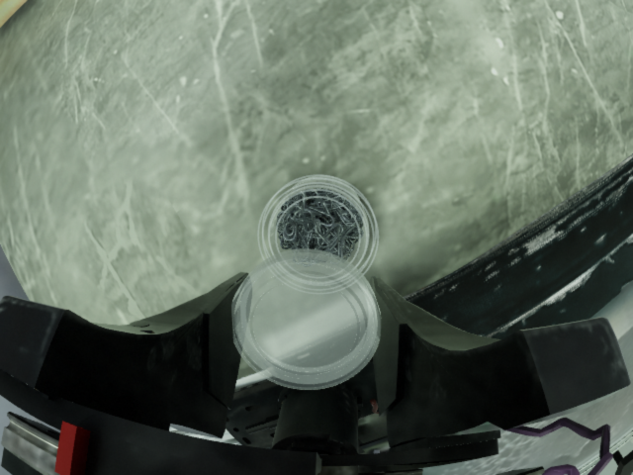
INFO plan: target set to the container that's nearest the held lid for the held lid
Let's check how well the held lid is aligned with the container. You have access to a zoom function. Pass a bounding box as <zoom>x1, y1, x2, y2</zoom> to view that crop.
<zoom>150, 100, 470, 420</zoom>
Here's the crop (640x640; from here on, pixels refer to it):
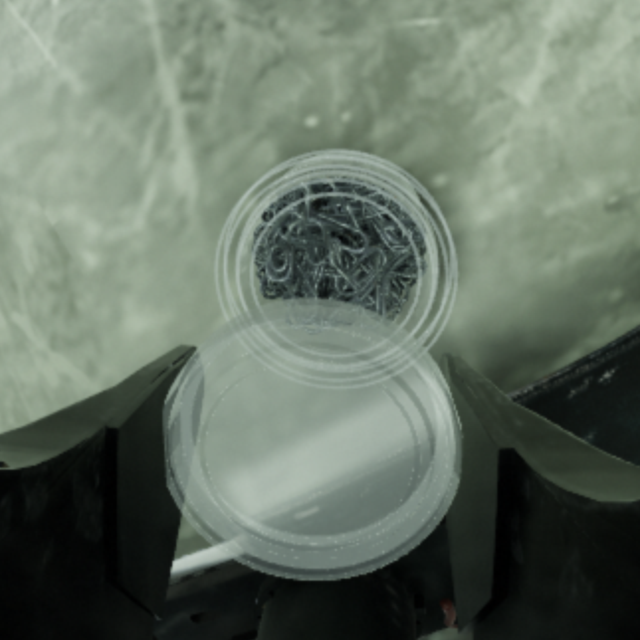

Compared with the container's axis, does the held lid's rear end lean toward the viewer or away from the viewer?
Toward

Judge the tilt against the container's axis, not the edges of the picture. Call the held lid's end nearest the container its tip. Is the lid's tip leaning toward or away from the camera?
It's leaning away from the camera.

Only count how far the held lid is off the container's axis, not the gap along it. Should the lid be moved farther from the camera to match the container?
No

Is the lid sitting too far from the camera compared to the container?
Yes

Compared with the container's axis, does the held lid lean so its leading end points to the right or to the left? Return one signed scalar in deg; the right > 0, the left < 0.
0

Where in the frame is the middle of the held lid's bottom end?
(312, 435)

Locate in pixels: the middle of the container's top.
(334, 278)

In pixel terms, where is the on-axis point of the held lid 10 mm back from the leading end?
(309, 458)

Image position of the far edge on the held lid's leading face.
(292, 546)

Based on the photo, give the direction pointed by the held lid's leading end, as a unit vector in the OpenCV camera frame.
[0.04, -0.21, 0.98]

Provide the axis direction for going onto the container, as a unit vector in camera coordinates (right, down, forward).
[0.06, -0.28, 0.96]

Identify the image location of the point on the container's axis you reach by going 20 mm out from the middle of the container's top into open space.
(329, 305)

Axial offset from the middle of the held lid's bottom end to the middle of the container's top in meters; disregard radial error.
0.0329 m

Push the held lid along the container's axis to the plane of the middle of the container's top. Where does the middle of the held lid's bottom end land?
(323, 369)

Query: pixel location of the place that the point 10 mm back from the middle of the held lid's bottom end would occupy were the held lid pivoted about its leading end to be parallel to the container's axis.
(308, 461)
